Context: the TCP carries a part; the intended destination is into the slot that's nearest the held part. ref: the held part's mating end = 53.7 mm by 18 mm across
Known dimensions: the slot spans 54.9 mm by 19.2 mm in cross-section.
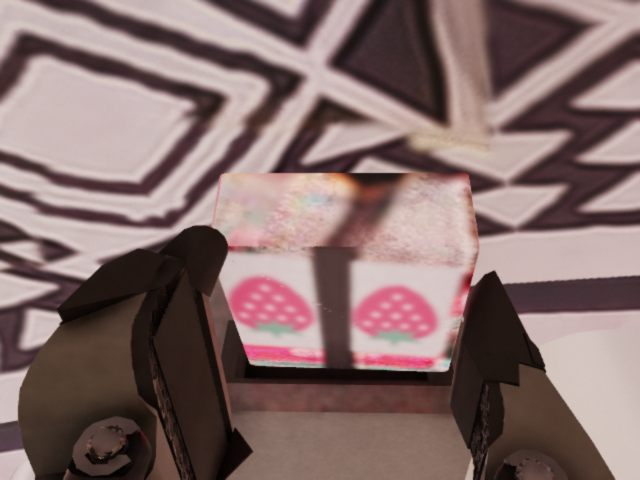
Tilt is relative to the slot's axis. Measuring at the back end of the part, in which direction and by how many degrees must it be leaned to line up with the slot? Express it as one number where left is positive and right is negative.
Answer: +2°
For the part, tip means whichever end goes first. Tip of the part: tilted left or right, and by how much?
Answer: Left by 2°
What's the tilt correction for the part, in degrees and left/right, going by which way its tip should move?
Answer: 2° right
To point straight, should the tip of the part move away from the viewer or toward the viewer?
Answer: toward
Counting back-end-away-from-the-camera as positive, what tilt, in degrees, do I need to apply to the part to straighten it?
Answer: 15 degrees
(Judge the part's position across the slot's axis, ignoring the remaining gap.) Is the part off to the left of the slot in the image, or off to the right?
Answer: It's off to the right.
